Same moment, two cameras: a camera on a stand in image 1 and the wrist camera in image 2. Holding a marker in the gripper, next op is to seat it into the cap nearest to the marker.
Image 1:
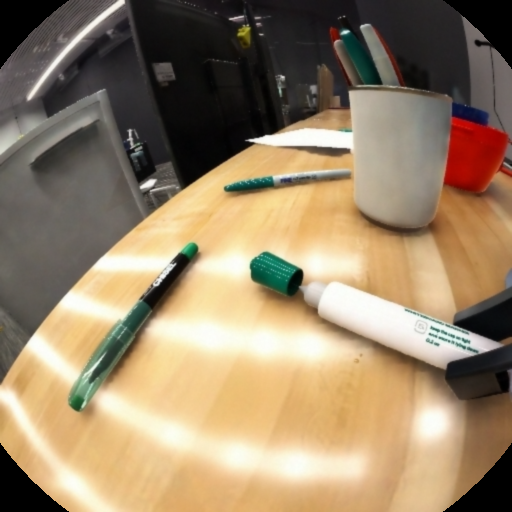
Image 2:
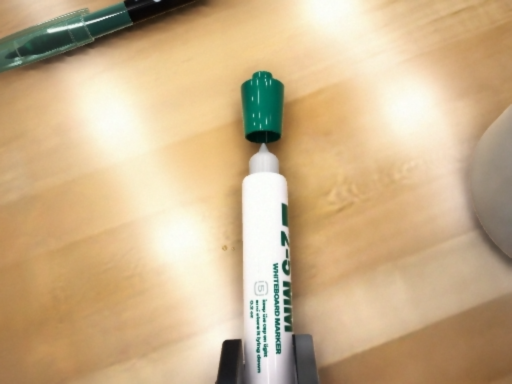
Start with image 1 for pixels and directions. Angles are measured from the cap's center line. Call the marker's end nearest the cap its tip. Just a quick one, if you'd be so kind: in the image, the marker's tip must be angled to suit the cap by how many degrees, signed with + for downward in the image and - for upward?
-2°

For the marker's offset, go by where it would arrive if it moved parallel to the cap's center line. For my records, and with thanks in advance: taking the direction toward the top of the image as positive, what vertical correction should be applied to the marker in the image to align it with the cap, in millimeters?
+1.1 mm

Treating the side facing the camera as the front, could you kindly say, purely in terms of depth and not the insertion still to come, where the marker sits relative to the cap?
Behind it

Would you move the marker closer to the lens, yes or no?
Yes

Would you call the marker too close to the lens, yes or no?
No

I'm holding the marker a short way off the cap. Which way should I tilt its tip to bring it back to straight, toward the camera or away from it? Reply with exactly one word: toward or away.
toward
